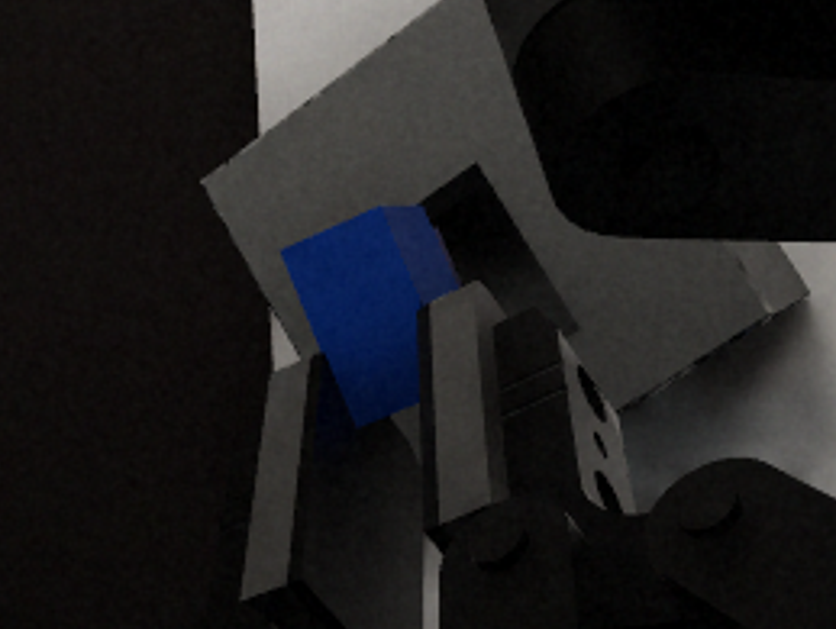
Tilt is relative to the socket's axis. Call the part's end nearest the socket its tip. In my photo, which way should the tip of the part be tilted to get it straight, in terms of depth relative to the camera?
Toward the camera
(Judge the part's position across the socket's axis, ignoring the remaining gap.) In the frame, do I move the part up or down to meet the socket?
up
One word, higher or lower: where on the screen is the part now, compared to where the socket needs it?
lower
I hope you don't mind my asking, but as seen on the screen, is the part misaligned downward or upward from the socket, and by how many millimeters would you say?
Downward, 1.6 mm
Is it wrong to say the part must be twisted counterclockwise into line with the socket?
No
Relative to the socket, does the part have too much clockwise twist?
Yes.
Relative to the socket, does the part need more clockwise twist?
No.
